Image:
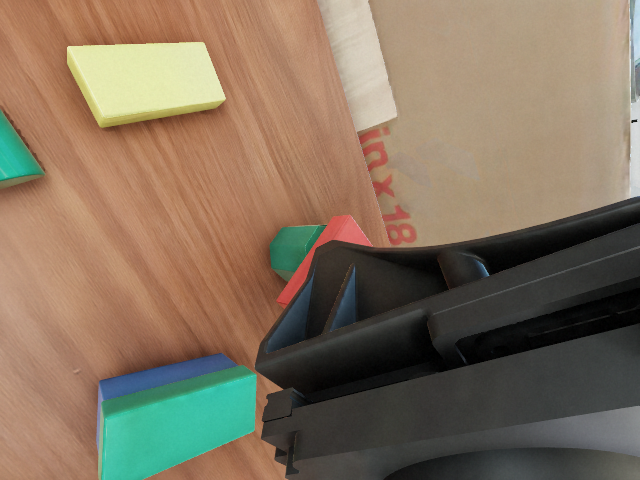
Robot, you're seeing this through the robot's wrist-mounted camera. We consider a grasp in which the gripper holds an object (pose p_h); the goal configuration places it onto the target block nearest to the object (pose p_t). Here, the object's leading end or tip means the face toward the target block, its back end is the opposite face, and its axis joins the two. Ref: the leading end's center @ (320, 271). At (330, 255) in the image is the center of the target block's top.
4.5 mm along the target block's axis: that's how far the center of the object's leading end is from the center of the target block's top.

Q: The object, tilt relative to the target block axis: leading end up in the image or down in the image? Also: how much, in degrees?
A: down, 1 degree

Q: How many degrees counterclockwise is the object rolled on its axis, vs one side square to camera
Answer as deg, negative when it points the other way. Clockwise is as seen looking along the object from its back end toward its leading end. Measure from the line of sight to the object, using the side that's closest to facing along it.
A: -33

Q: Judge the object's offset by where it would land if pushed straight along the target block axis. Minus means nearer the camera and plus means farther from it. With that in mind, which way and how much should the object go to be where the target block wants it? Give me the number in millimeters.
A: +10.4 mm

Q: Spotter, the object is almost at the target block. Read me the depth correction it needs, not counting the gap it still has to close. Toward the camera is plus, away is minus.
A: -10.4 mm

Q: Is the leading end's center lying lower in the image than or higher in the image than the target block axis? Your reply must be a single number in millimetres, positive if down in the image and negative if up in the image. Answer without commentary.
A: 9.6

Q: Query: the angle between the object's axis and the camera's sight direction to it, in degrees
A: 42 degrees

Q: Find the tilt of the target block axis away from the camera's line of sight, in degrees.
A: 43 degrees

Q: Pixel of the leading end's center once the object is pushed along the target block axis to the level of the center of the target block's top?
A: (315, 270)

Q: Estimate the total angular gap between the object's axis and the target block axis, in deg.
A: 1 degree
